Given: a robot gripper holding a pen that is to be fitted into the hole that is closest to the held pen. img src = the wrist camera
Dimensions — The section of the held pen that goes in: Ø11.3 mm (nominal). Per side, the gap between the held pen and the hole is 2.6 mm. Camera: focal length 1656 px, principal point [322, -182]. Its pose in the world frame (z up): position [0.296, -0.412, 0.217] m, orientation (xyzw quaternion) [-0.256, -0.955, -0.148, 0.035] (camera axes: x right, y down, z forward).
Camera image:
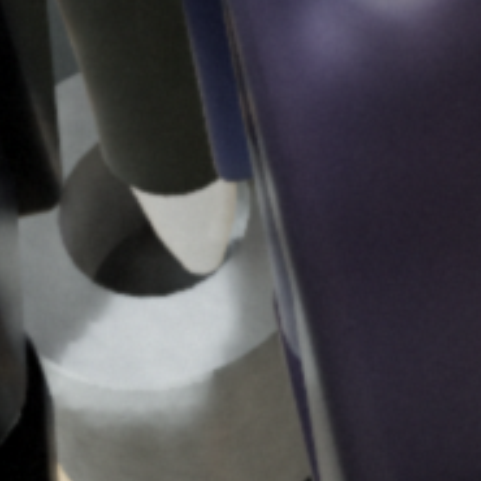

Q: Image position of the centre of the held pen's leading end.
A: [202, 254]
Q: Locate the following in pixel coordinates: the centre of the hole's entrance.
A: [154, 206]
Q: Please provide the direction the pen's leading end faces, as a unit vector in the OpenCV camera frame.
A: [0.07, 0.71, 0.70]
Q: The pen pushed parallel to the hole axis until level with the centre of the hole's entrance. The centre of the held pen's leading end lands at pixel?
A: [204, 264]
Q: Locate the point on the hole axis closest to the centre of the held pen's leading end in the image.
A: [151, 195]
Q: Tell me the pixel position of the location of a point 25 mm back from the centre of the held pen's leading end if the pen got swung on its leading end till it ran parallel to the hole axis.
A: [174, 102]
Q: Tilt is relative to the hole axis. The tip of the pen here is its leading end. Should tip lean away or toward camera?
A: away
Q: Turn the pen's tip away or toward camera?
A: away
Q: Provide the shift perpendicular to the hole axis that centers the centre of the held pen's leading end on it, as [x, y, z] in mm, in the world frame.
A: [2.0, -4.5, -5.2]
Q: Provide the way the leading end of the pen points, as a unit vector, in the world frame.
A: [0.30, 0.83, -0.47]
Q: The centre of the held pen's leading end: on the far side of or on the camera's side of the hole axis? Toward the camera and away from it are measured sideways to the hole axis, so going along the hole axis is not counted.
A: Camera's side
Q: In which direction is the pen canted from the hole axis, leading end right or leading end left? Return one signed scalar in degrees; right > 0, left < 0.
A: 0.8
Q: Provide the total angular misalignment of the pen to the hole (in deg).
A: 5.8 degrees
